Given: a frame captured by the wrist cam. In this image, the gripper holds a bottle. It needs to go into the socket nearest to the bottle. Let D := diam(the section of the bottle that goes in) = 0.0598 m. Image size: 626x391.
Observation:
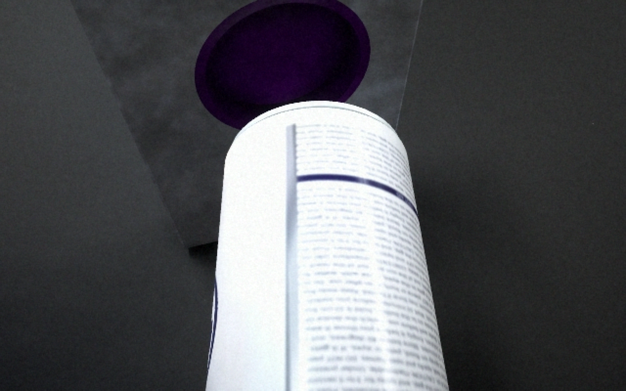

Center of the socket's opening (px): [285, 72]
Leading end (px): [316, 162]
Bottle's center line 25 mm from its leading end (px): [318, 225]
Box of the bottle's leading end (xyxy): [229, 99, 402, 209]
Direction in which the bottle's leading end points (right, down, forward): [-0.03, -0.82, 0.58]
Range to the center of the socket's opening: 21.1 cm
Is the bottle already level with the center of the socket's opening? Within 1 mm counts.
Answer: No
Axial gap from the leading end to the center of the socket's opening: 51.0 mm
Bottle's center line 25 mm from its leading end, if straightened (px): [337, 224]
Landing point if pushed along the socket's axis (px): [281, 60]
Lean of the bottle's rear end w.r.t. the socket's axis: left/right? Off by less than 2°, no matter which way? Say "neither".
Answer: Left
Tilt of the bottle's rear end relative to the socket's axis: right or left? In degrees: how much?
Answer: 13° left
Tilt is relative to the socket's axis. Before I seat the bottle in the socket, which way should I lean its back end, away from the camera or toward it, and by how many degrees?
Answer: Away from the camera, by 4 degrees.
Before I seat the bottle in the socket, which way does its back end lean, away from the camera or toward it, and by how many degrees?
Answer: Toward the camera, by 4 degrees.
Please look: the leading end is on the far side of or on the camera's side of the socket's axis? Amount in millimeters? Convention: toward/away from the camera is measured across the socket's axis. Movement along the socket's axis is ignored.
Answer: 6.5 mm to the camera's side
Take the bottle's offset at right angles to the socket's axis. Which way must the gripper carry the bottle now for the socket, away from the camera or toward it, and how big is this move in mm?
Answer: Away from the camera, 6.5 mm.
